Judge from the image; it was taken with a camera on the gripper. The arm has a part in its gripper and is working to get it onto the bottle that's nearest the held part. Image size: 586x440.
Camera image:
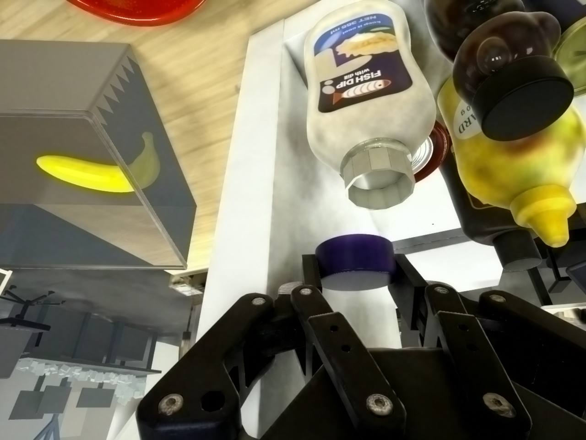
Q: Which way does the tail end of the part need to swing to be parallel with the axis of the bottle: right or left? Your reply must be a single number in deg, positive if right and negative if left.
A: +0.8

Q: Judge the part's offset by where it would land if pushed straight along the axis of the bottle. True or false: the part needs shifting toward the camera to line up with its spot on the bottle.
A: True

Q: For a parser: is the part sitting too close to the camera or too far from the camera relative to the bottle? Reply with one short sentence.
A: It is too far from the camera.

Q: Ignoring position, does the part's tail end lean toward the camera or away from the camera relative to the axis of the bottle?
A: Away

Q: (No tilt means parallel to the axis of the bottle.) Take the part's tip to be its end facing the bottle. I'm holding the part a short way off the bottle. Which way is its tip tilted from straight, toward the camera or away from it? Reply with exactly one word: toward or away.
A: toward

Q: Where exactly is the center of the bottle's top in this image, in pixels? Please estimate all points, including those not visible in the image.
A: [379, 191]

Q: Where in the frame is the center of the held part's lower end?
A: [352, 249]

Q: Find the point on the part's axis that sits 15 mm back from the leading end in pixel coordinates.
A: [355, 277]

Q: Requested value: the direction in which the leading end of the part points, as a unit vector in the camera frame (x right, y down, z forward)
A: [-0.01, -0.90, 0.44]

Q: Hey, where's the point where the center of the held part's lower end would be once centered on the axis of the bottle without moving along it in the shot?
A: [387, 234]

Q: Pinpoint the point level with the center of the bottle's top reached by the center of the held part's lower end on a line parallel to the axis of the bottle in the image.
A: [348, 207]

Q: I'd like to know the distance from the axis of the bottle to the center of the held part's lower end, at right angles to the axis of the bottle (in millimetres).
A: 20.9 mm
